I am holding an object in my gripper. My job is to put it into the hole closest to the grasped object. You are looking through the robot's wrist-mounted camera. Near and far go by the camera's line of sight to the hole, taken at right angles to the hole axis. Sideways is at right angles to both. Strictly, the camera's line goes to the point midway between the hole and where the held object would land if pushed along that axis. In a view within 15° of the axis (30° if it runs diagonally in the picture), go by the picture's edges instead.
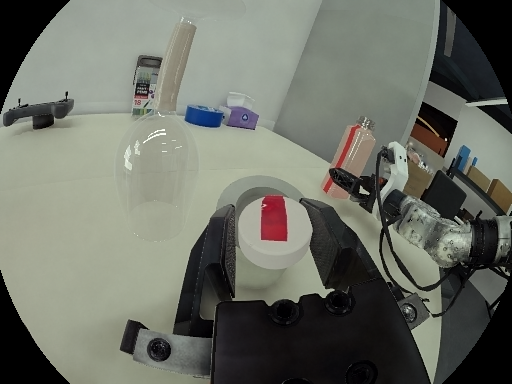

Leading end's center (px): (274, 236)
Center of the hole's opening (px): (266, 209)
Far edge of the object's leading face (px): (283, 211)
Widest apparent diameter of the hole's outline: 62 px
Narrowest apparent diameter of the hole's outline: 49 px
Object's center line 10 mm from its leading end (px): (275, 226)
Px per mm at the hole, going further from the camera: 1.2
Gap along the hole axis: 6.6 mm
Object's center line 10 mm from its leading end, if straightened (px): (278, 227)
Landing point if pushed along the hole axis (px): (272, 241)

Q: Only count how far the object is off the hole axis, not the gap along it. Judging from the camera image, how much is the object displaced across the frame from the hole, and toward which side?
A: 10.3 mm toward the right

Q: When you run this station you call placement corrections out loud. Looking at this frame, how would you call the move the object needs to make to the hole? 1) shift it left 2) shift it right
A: 1

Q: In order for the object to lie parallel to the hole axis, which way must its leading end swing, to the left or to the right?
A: Left

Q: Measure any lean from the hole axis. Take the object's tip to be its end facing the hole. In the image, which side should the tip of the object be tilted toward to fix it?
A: Left

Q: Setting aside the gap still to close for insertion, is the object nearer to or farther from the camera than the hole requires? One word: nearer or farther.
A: nearer

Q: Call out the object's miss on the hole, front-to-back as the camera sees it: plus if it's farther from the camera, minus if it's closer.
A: -21.1 mm
